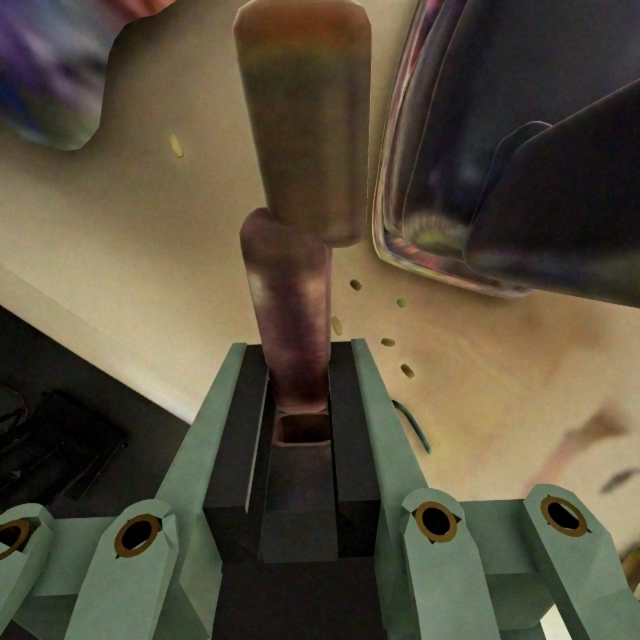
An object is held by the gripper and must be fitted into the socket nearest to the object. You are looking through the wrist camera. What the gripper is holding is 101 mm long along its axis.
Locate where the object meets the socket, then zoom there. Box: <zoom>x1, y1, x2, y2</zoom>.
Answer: <zoom>160, 210, 460, 510</zoom>
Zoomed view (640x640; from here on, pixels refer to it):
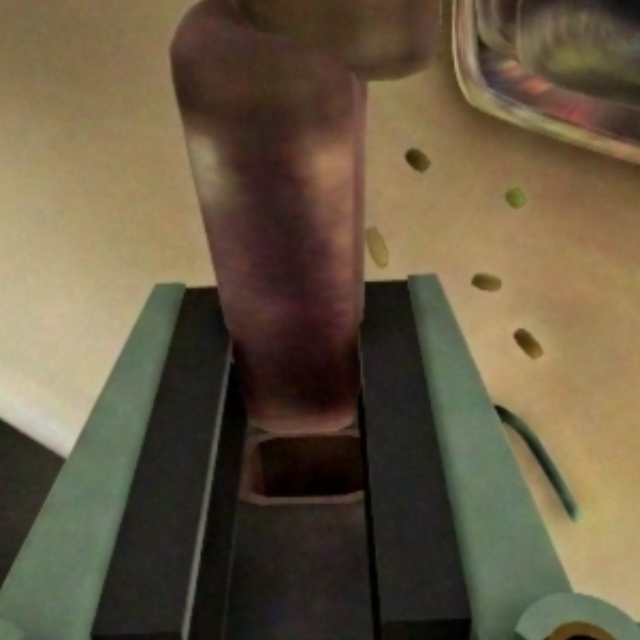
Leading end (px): (308, 414)
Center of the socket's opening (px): (310, 465)
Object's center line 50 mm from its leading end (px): (283, 189)
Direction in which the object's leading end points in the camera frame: [0.02, 0.69, 0.73]
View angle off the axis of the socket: 33 degrees
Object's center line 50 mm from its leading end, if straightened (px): (296, 152)
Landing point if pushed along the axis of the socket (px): (310, 454)
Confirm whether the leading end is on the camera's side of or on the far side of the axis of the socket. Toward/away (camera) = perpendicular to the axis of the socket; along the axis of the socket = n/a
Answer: Far side
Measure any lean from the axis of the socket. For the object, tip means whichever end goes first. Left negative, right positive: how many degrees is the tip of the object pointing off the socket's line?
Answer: 2°
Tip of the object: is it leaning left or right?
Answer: Right.
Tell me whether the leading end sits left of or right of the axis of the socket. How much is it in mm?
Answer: Right, 0.1 mm
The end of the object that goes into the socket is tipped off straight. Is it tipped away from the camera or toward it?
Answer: away
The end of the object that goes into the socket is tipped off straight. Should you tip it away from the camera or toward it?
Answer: toward
